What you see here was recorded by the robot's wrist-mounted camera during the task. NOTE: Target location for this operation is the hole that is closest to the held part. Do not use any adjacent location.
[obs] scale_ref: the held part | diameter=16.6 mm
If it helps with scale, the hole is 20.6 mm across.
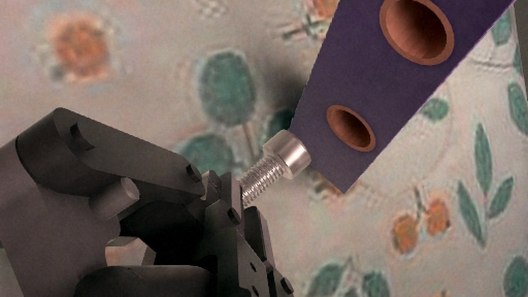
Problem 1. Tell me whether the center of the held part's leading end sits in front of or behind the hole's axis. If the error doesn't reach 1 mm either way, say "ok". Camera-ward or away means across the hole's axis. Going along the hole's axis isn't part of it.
In front
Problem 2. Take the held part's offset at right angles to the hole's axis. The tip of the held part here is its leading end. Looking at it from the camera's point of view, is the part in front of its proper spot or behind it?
front
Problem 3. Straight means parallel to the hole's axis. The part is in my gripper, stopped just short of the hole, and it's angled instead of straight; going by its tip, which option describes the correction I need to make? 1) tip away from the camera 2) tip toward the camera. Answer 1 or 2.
1
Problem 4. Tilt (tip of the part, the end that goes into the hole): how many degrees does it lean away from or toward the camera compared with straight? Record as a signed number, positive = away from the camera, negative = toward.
-6°
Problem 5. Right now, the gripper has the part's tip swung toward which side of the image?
Right
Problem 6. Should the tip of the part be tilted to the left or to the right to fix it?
The tip should be tilted to the left.
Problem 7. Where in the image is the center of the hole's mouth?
[350, 128]
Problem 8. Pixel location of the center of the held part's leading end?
[296, 145]
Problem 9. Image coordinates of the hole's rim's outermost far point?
[341, 136]
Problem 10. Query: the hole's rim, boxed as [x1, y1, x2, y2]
[330, 109, 370, 147]
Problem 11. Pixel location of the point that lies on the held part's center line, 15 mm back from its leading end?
[267, 171]
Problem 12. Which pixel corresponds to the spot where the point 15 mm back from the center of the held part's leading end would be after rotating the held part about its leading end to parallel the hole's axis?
[270, 172]
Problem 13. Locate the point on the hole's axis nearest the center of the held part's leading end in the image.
[306, 174]
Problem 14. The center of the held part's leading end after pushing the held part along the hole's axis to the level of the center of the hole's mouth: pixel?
[342, 99]
